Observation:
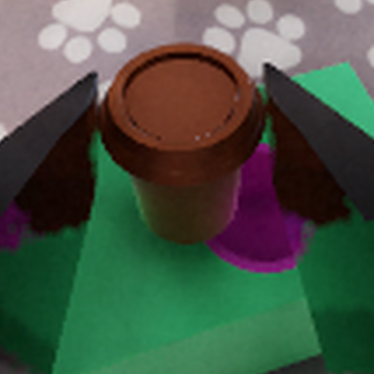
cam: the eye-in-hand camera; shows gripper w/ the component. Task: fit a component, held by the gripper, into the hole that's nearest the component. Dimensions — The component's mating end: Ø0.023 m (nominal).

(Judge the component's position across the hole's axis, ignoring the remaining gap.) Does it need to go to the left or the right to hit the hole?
right
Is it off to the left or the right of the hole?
left
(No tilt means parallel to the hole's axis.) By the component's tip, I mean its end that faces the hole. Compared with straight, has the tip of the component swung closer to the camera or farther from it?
closer
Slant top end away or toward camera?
toward
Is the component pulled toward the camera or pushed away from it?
pulled
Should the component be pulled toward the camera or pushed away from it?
pushed
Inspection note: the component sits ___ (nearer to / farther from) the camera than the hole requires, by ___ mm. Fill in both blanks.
Nearer to, 1.8 mm
